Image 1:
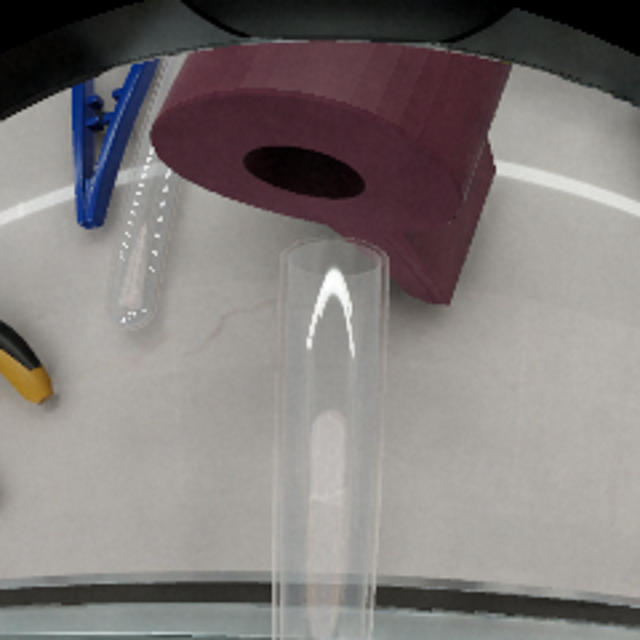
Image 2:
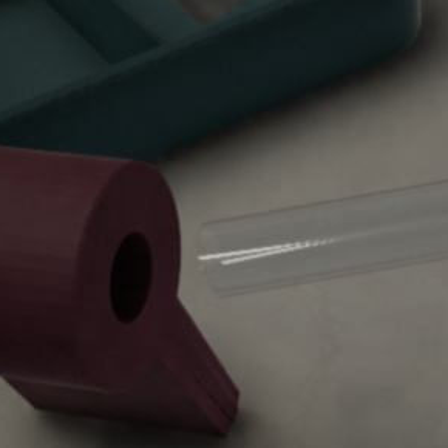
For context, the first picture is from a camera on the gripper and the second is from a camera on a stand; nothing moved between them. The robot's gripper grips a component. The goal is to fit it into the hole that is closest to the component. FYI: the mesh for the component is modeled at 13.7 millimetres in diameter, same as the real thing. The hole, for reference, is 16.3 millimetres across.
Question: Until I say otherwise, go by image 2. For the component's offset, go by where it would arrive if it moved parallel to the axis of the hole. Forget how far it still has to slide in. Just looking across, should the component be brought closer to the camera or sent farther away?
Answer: closer
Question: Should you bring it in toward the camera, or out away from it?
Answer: In toward the camera
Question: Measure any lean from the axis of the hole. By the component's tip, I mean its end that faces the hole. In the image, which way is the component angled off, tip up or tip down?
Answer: Tip down
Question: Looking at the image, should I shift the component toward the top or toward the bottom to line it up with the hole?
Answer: Shift it toward the bottom of the image.
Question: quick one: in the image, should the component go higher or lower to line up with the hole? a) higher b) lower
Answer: b
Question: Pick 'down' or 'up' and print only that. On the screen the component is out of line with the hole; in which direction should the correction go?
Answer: down
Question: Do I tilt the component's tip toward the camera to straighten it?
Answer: No.
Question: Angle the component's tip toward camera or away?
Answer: away
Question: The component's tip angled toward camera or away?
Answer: toward
